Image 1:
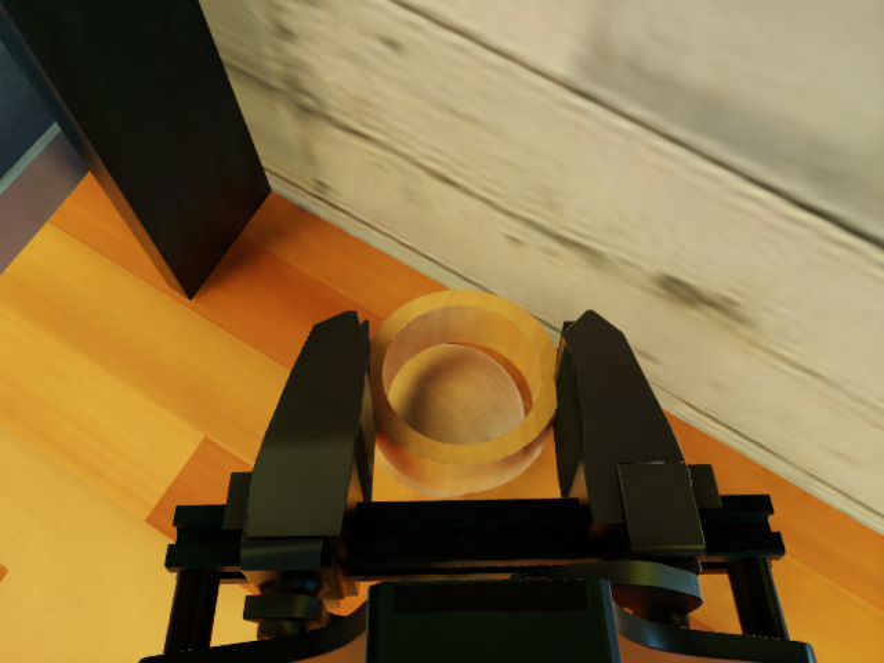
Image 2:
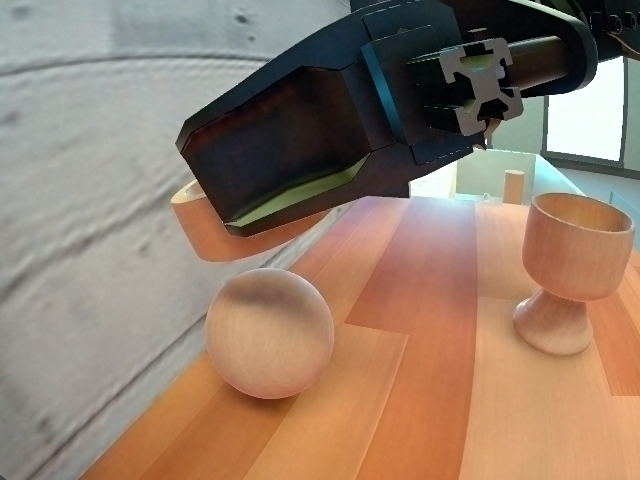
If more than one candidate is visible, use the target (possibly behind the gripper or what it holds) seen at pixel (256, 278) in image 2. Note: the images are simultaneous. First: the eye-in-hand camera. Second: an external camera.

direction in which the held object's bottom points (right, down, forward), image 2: [0.31, 0.85, 0.43]
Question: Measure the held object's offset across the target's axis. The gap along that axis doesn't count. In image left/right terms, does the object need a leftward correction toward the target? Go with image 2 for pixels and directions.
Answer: Yes
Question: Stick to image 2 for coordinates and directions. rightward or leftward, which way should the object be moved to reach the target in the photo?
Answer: leftward
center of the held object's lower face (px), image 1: (460, 404)
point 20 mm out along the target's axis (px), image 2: (244, 211)
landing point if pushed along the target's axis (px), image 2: (272, 271)
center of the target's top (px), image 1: (444, 400)
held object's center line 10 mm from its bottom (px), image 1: (461, 383)
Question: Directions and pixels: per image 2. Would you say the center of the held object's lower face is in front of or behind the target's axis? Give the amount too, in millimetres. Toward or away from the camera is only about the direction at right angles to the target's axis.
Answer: 2.5 mm behind
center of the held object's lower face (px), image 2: (264, 219)
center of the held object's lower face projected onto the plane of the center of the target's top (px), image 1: (457, 419)
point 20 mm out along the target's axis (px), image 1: (446, 379)
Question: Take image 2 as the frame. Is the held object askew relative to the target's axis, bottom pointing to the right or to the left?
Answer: right
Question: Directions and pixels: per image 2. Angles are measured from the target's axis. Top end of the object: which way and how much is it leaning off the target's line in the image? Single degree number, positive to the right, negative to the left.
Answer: -13°
